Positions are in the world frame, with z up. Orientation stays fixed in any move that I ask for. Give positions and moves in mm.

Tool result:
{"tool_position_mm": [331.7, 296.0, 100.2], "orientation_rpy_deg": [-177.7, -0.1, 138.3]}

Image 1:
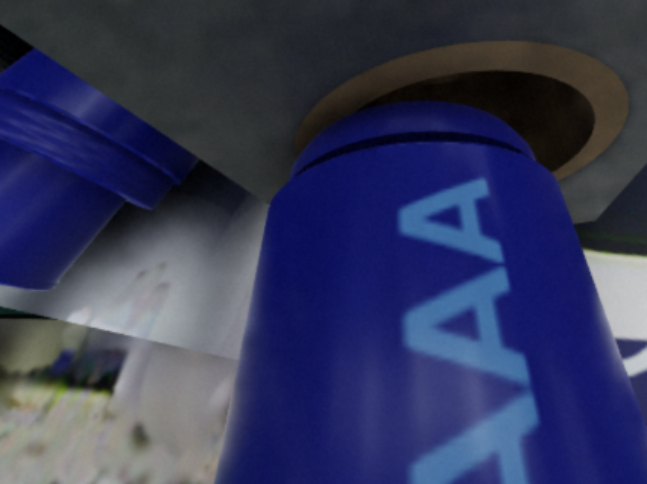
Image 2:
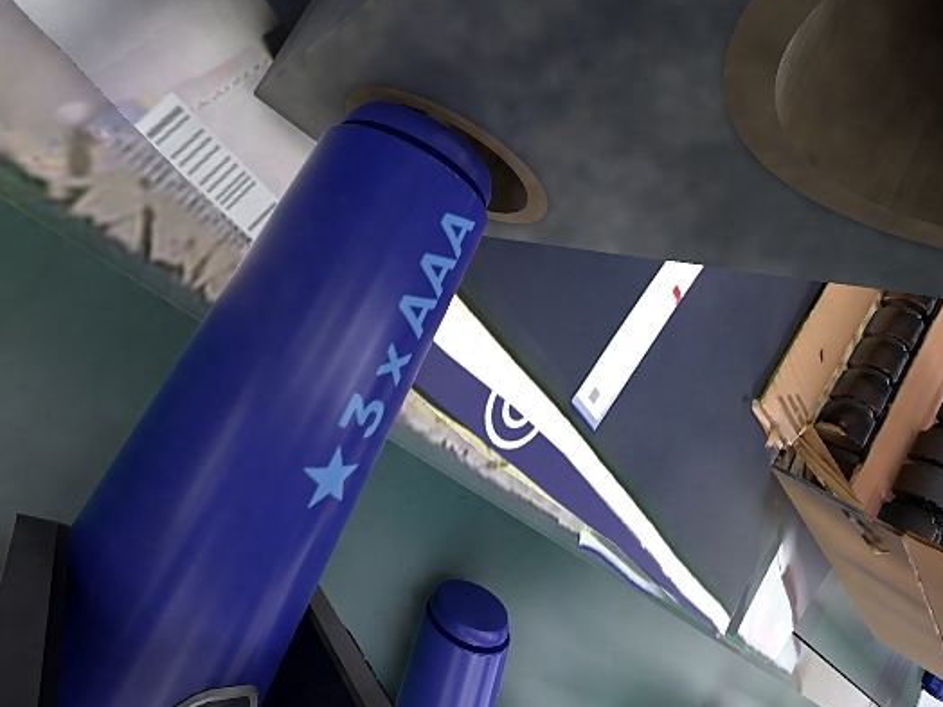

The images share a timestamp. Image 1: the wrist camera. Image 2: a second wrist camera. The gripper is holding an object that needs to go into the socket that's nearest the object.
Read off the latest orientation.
[-177.7, -0.1, 138.3]
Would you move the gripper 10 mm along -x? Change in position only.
[-10.0, 0.0, 0.0]
